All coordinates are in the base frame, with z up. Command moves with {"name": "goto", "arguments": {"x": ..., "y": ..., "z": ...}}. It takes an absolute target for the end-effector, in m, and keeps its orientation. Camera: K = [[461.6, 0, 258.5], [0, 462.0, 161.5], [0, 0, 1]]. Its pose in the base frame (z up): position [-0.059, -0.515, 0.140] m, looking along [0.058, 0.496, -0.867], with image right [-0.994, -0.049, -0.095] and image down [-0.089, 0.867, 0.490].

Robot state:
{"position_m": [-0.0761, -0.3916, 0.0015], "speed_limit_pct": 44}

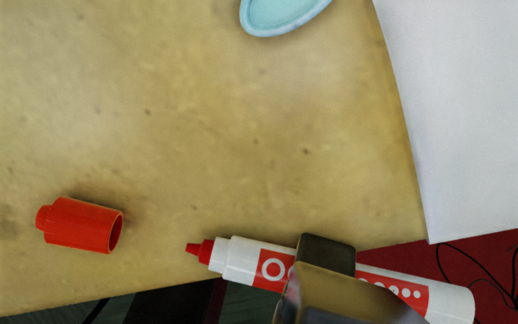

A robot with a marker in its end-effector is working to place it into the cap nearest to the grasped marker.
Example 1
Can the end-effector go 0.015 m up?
{"name": "goto", "arguments": {"x": -0.0761, "y": -0.3916, "z": 0.0165}}
